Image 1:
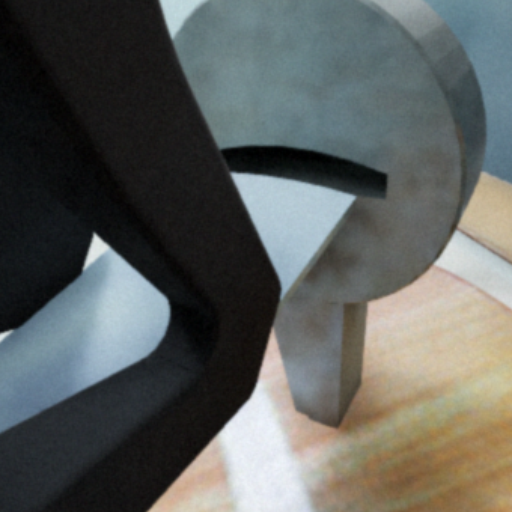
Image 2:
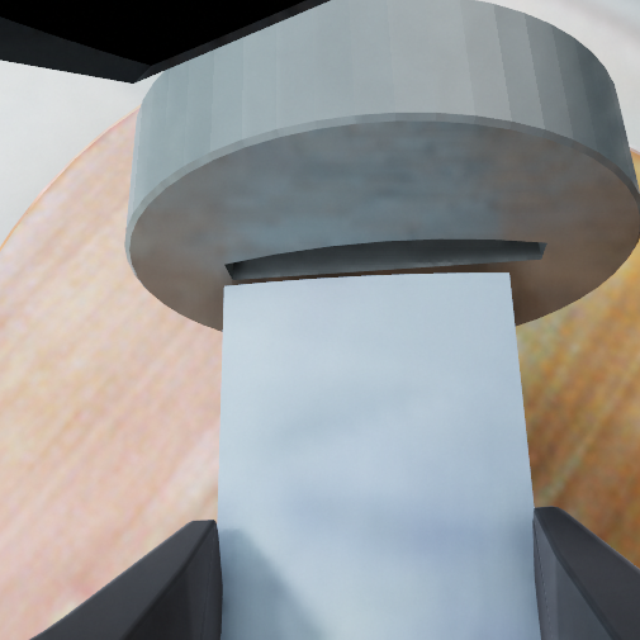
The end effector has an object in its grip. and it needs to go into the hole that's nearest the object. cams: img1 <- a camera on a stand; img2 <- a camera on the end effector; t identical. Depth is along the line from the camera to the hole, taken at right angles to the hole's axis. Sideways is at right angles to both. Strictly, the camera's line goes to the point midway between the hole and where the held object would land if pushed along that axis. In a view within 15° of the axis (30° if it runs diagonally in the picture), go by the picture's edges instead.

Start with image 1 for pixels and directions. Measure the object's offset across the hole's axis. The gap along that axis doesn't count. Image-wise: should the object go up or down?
Up

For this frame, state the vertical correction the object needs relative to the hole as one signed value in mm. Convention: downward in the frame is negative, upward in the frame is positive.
+1.0 mm

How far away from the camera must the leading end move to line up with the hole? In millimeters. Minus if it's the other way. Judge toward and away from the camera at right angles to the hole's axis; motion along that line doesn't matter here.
-3.9

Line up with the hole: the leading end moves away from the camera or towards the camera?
Towards

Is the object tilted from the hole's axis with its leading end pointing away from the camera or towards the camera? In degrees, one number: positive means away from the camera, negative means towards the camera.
-6

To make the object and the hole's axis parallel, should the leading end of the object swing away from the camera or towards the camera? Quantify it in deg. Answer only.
Away, 6°

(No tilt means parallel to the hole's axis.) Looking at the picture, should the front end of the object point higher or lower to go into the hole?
lower
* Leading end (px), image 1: (269, 184)
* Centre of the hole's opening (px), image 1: (283, 166)
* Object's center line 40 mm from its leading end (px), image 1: (111, 349)
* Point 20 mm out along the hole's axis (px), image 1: (215, 218)
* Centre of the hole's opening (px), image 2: (385, 255)
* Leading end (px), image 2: (366, 279)
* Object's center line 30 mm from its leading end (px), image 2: (377, 559)
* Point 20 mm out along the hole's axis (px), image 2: (397, 428)
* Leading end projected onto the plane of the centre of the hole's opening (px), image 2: (365, 268)
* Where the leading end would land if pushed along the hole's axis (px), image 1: (273, 180)

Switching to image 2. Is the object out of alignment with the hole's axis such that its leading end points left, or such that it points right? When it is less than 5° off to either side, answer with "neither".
neither

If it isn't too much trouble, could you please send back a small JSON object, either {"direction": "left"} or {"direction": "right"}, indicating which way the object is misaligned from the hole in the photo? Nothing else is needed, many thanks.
{"direction": "left"}
